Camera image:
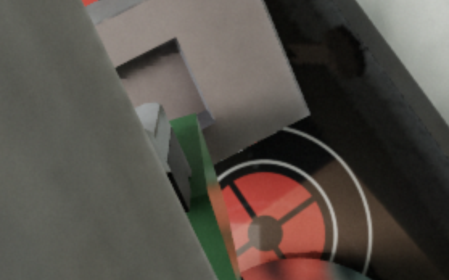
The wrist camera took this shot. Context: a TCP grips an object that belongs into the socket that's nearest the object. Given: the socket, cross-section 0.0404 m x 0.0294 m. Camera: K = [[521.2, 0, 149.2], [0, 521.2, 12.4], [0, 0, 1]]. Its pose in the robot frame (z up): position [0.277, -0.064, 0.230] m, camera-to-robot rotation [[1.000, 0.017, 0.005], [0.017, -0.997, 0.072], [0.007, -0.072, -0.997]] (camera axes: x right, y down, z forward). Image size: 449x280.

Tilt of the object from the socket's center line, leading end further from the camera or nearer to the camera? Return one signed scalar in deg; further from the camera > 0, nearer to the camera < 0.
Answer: +5
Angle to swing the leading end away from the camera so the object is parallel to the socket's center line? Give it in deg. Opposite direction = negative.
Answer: -5
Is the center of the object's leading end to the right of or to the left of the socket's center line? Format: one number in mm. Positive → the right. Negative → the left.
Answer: -4.0
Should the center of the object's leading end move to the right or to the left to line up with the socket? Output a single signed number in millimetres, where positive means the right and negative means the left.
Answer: +4.0
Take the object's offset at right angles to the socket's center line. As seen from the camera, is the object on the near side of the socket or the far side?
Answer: far
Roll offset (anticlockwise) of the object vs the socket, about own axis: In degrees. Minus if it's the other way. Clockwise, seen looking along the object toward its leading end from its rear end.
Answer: -7
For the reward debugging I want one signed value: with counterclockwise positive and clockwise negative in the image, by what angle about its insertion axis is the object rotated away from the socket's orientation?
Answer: -7°
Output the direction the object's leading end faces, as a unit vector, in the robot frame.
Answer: [0.03, 0.26, -0.97]
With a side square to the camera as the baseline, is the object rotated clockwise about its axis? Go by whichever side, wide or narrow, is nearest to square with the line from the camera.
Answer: No
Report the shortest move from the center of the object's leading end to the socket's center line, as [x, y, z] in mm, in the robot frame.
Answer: [1.1, 9.4, 2.5]
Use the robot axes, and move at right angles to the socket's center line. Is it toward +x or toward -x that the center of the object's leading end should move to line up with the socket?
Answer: +x
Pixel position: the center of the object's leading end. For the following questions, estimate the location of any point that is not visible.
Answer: [140, 180]
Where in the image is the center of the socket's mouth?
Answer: [133, 112]
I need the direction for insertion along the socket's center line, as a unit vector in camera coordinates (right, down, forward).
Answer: [-0.17, -0.20, 0.96]
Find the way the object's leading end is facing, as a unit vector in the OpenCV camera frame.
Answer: [0.03, -0.19, 0.98]
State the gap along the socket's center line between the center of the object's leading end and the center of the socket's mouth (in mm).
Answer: 20.3
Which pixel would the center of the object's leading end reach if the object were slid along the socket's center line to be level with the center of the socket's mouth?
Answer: [129, 144]
